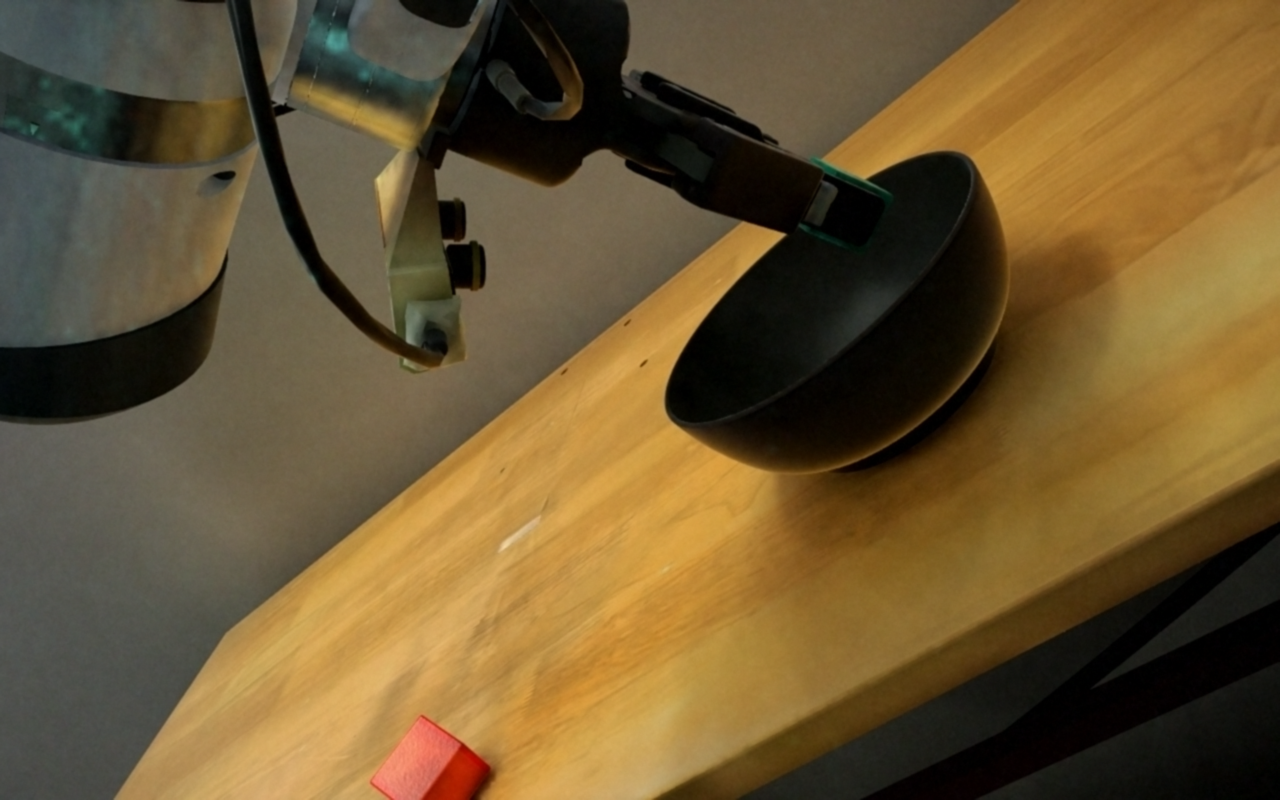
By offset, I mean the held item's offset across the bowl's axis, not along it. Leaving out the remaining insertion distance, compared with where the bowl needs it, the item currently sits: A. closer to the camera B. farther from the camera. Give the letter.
A
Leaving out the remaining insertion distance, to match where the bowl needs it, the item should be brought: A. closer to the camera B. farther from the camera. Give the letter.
B
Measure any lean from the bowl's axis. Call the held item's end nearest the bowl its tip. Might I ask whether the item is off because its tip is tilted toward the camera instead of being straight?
No
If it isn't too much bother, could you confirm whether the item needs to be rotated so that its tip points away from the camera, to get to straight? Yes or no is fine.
No
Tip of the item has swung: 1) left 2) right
2
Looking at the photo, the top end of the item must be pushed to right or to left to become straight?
right
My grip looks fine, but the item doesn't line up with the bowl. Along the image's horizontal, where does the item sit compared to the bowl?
To the right of it.
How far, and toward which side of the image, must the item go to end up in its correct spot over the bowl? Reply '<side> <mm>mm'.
left 37.1mm
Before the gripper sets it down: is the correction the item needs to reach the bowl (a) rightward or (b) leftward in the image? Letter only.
b
